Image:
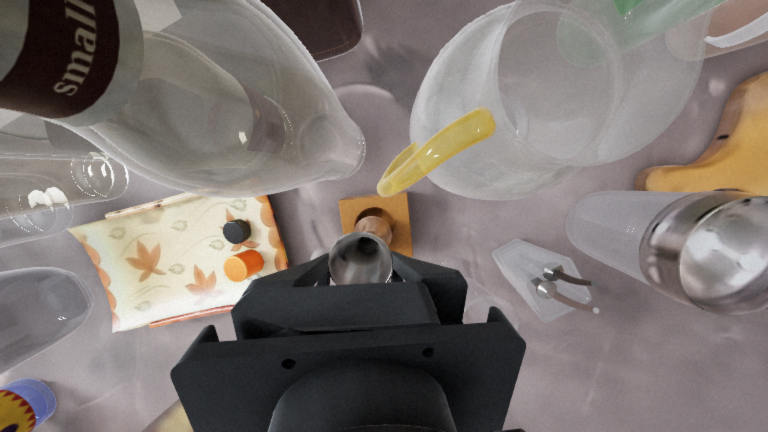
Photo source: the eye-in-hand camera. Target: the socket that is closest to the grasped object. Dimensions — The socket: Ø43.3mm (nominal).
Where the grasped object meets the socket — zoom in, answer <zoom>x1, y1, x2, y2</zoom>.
<zoom>330, 180, 450, 300</zoom>
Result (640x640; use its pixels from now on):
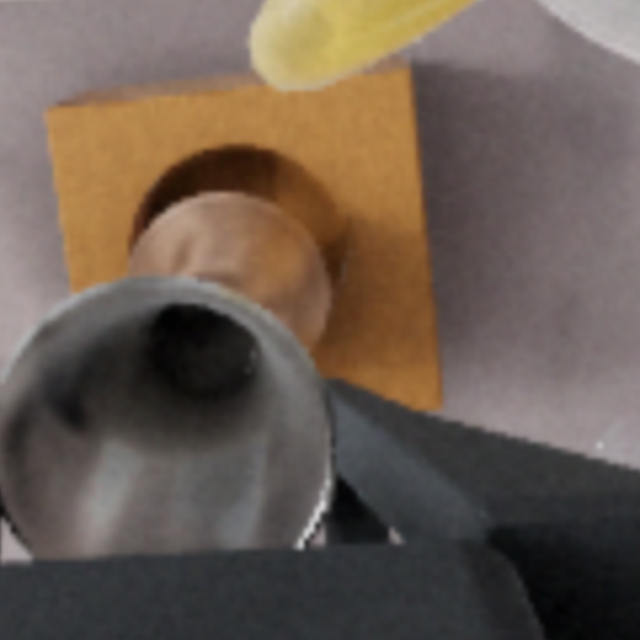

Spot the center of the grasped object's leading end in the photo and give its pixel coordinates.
(227,293)

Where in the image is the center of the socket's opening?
(238,253)

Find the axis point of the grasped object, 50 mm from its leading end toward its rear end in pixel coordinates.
(197,364)

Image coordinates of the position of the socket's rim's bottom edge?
(239,359)

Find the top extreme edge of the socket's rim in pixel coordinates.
(237,144)

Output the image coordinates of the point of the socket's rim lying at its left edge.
(129,252)

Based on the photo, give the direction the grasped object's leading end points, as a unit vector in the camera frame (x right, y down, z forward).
[0.04, -0.14, 0.99]

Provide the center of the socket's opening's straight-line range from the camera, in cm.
25.5 cm

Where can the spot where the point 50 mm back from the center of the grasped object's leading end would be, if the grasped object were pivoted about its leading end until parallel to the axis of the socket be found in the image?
(195,375)

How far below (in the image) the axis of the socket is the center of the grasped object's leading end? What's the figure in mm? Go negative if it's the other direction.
5.5

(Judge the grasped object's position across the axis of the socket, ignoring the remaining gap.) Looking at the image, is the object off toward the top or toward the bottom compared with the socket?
It's off toward the bottom of the image.

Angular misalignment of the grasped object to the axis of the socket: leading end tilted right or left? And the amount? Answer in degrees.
left, 0.2 degrees

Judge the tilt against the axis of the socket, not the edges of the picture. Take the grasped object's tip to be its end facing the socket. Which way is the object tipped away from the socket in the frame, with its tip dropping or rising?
dropping

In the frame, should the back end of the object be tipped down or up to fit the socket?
down
